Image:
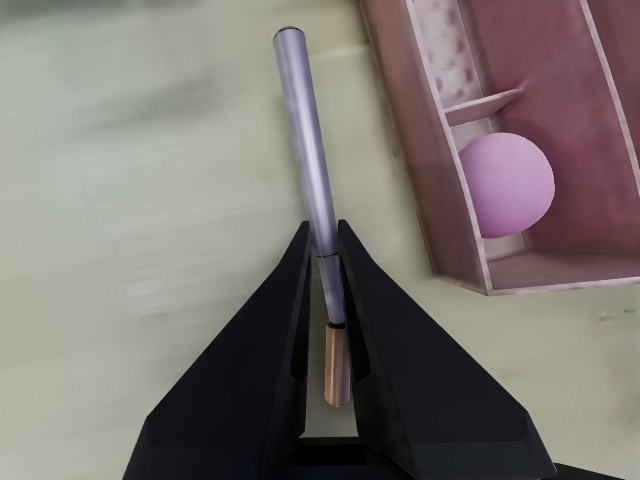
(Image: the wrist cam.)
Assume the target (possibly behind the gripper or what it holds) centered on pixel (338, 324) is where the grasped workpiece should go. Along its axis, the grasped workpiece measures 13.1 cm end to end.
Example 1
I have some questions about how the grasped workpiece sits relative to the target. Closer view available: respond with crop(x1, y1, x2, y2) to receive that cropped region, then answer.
crop(300, 250, 400, 350)
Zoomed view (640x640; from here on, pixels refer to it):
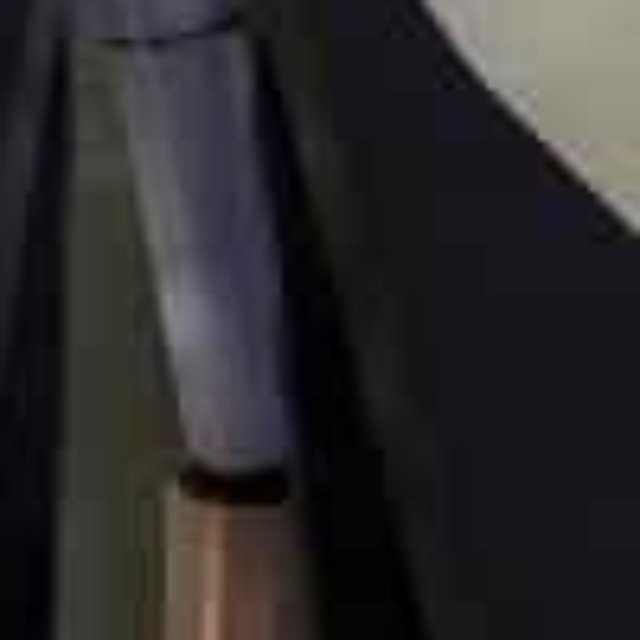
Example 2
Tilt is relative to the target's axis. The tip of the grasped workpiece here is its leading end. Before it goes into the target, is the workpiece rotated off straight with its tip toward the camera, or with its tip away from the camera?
It's rotated with its tip away from the camera.
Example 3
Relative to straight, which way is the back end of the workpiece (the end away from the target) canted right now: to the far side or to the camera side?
Camera side
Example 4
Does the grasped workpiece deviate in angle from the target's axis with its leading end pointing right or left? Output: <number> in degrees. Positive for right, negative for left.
10
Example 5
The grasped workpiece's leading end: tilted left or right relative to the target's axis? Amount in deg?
Right, 10 degrees
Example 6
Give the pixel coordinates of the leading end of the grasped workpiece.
(247, 436)
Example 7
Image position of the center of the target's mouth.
(247, 478)
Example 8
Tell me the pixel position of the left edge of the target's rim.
(179, 474)
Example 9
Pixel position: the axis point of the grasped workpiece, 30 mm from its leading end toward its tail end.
(186, 104)
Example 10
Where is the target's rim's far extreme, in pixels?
(248, 452)
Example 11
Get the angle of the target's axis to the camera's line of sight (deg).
68 degrees
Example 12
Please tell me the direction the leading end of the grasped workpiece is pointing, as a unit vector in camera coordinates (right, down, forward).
[0.18, 0.96, 0.20]
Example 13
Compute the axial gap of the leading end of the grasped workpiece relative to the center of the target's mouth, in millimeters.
2.9 mm
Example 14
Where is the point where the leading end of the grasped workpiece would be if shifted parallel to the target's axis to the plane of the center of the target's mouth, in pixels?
(246, 471)
